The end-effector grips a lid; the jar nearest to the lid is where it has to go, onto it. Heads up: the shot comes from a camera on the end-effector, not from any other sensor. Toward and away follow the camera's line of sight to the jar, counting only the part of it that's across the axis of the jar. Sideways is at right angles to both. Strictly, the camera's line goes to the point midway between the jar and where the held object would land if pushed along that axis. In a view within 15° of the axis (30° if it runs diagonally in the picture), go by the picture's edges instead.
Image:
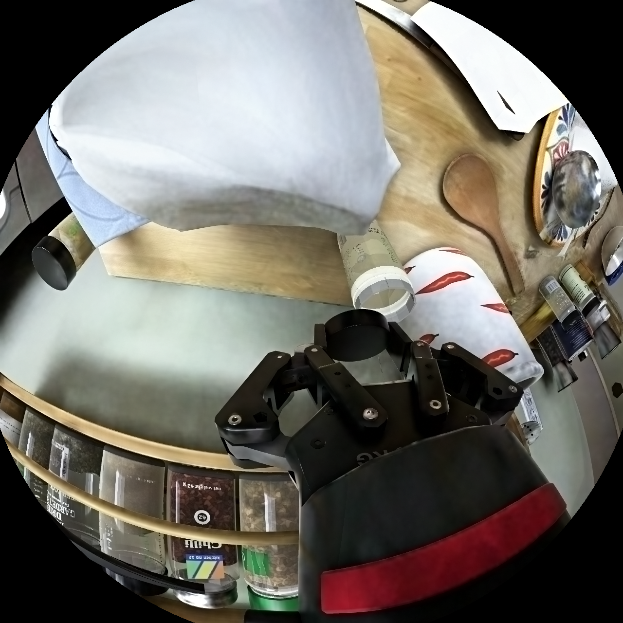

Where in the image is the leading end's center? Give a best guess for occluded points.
(354, 330)
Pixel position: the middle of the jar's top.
(387, 308)
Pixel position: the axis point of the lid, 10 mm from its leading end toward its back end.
(357, 342)
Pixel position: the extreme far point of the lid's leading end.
(361, 346)
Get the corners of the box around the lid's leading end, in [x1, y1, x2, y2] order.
[321, 308, 387, 348]
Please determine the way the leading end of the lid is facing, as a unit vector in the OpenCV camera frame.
[-0.04, -0.76, 0.65]
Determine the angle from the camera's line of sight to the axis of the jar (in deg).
54 degrees
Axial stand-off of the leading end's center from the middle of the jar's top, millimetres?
4.1 mm
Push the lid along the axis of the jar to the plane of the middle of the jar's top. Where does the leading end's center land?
(354, 326)
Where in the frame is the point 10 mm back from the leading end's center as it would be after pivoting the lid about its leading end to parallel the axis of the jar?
(357, 342)
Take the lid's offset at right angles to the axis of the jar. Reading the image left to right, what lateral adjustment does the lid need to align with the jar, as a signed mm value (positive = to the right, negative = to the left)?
+27.5 mm
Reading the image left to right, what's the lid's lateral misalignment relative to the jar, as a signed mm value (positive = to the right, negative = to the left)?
-27.5 mm
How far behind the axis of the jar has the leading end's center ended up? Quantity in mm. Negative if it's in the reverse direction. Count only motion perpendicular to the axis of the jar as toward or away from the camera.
9.9
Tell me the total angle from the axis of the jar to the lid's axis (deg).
1 degree
